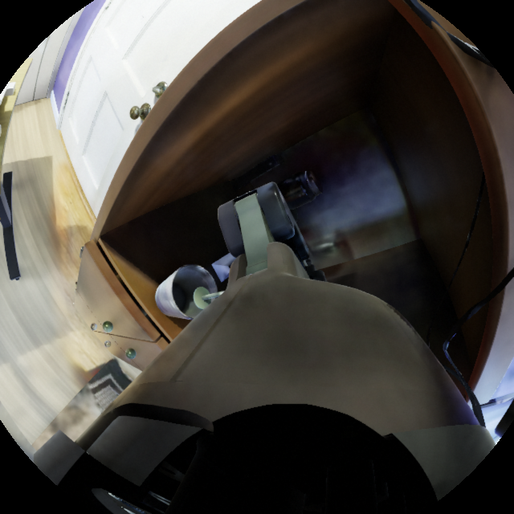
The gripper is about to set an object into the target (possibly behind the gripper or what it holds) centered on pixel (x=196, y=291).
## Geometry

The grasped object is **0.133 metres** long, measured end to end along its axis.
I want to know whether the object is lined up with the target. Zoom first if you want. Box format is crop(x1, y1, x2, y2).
crop(110, 220, 250, 360)
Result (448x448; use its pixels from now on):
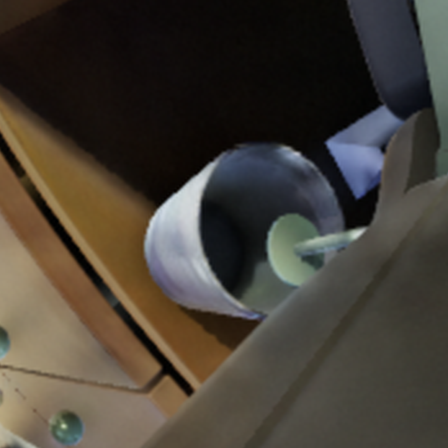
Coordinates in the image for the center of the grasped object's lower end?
[294, 250]
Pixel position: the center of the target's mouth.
[276, 229]
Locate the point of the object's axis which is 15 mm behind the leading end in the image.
[323, 244]
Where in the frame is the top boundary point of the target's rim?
[254, 145]
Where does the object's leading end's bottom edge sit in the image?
[304, 285]
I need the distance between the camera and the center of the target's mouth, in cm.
25.1 cm
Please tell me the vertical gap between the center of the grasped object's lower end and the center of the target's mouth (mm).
9.8
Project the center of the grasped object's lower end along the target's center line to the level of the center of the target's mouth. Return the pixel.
[279, 254]
